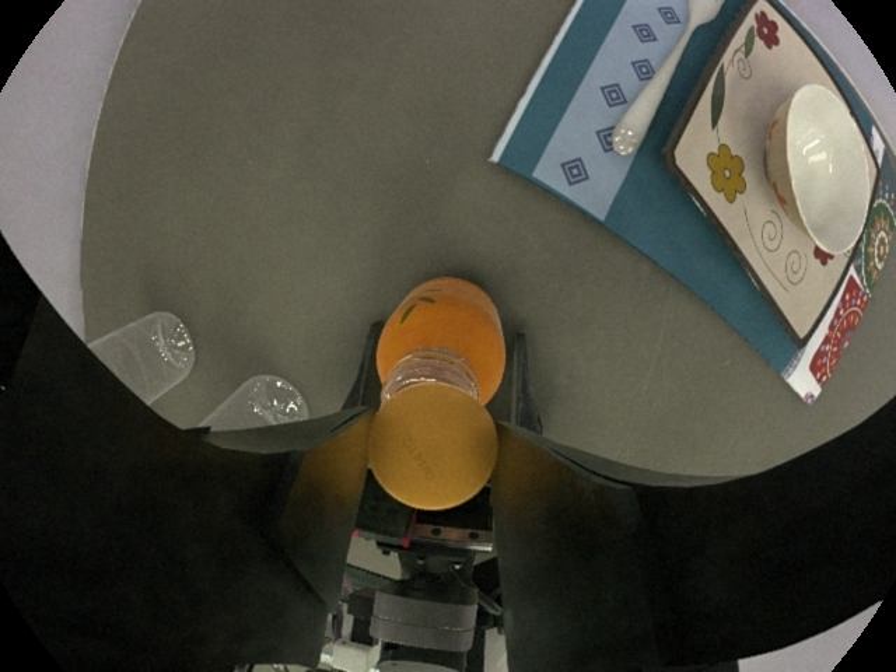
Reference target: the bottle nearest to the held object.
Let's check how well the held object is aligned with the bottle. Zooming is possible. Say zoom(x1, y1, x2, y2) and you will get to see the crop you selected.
zoom(330, 330, 570, 570)
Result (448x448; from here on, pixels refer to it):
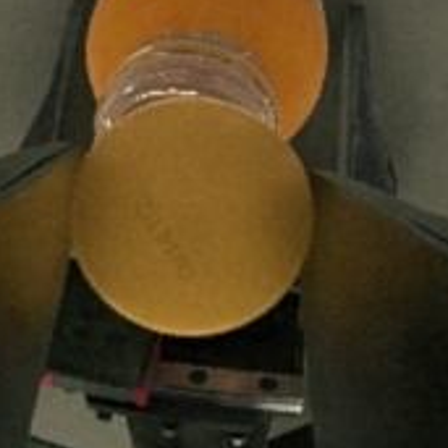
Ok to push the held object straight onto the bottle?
Not yet. Swing the held object's back end 3 degrees left and 28 degrees away from the camera, pivoting on its leading end. Move the held object 4 mm left and 1 mm away from the camera. Then guide it straight on.
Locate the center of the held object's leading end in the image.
(190, 209)
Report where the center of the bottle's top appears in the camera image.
(178, 166)
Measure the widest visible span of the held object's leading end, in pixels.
227
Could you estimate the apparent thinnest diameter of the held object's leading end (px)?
218
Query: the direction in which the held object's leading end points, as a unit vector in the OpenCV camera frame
[-0.08, 0.10, 0.99]
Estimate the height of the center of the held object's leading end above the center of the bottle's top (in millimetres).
13
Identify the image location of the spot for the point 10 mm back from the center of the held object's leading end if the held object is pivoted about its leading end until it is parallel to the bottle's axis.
(182, 245)
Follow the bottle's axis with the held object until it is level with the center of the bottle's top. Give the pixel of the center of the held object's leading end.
(198, 167)
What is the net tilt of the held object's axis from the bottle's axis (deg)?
28
